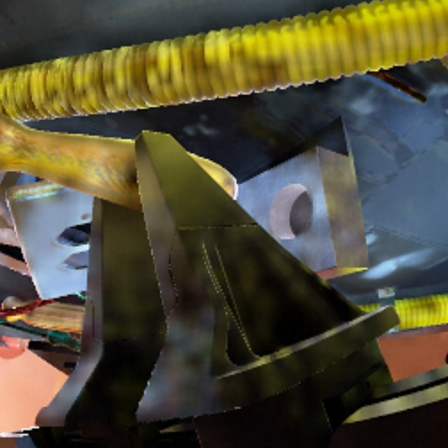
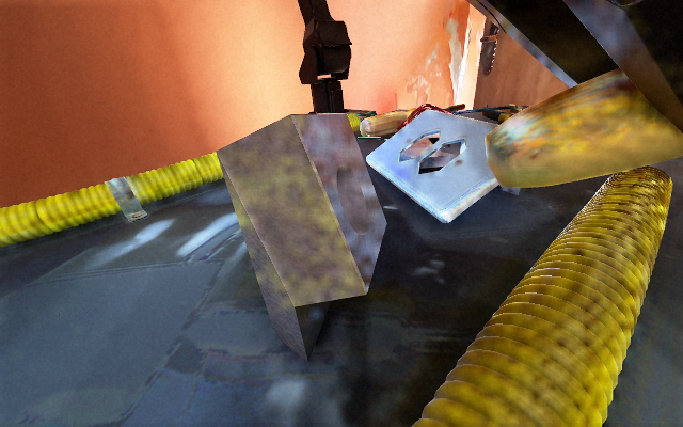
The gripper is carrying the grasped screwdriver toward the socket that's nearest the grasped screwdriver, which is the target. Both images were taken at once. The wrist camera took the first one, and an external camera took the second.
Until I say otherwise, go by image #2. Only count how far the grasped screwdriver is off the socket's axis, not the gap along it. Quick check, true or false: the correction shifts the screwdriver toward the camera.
False
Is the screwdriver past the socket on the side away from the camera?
No
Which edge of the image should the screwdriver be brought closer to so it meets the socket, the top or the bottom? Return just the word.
top
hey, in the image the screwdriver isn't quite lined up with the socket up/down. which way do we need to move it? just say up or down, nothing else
up
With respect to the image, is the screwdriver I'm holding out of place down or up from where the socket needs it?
down
